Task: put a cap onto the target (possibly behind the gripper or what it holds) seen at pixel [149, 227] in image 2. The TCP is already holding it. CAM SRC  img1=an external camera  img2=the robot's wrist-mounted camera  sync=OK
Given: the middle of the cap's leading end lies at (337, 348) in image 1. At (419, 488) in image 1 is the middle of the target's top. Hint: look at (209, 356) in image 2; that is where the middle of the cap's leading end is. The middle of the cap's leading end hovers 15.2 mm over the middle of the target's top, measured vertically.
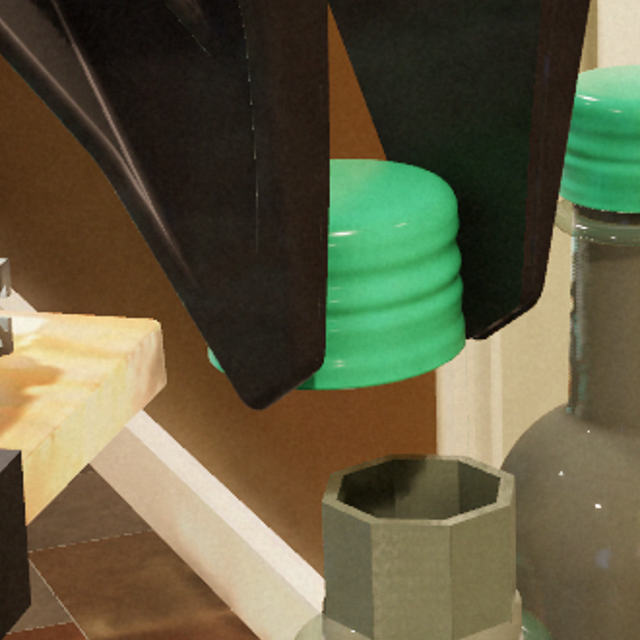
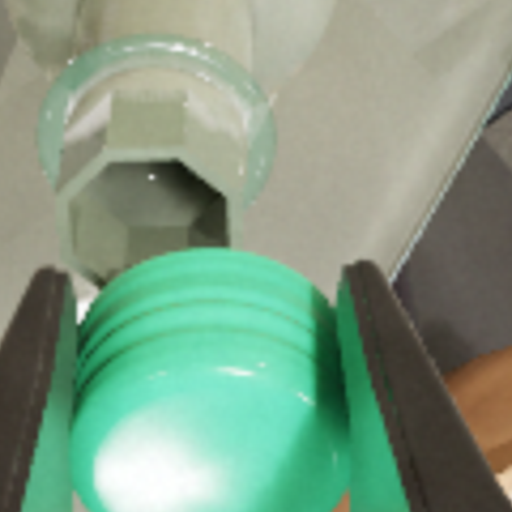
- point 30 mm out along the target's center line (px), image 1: (412, 203)
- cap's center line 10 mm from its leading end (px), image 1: (331, 252)
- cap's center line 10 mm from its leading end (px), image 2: (210, 425)
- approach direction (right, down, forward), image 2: [0.03, -0.35, 0.94]
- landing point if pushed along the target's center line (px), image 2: (210, 265)
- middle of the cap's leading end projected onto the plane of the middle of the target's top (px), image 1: (341, 490)

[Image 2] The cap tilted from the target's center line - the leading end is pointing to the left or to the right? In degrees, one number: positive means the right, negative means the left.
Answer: -1.1

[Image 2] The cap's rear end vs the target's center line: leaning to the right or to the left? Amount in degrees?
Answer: 1.1° right

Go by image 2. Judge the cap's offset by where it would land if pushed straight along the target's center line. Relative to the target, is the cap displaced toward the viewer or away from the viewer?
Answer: Away from the viewer

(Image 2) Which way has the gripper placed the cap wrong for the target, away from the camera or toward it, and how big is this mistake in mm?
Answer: Away from the camera, 4.4 mm.
